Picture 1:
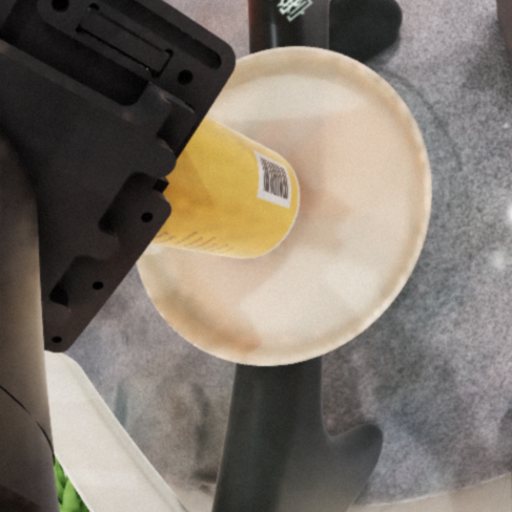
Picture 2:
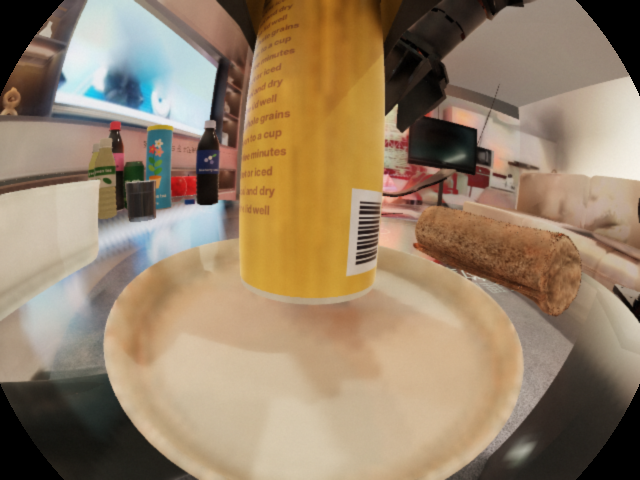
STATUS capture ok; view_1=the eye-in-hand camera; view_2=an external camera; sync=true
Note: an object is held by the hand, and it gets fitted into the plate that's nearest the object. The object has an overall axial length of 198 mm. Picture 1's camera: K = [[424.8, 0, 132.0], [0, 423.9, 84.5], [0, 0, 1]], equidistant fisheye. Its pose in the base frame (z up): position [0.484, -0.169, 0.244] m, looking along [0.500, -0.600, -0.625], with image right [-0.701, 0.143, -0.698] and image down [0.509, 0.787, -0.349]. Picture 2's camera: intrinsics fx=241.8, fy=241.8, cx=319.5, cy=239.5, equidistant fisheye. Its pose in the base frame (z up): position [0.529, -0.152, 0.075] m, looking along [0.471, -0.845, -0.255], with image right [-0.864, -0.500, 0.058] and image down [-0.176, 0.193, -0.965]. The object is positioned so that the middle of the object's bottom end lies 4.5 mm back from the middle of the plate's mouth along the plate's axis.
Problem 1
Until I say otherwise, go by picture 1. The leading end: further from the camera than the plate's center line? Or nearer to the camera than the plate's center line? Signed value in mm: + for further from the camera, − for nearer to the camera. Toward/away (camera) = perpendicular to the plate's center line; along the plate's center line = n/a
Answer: +0.2
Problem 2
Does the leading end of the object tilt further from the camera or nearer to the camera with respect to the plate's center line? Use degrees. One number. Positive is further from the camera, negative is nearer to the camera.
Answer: -5
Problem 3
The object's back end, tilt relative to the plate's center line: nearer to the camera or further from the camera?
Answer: Further
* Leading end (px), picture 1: (250, 203)
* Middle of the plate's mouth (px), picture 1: (255, 199)
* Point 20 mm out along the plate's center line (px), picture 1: (238, 194)
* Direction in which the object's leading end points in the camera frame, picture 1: [0.74, 0.38, 0.55]
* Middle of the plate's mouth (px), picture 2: (312, 284)
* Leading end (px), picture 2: (307, 276)
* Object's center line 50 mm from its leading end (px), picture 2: (312, 173)
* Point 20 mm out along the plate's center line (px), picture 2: (314, 246)
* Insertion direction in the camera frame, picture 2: [-0.06, 0.97, 0.25]
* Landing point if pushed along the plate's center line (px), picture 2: (307, 284)
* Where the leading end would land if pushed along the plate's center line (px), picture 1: (253, 204)
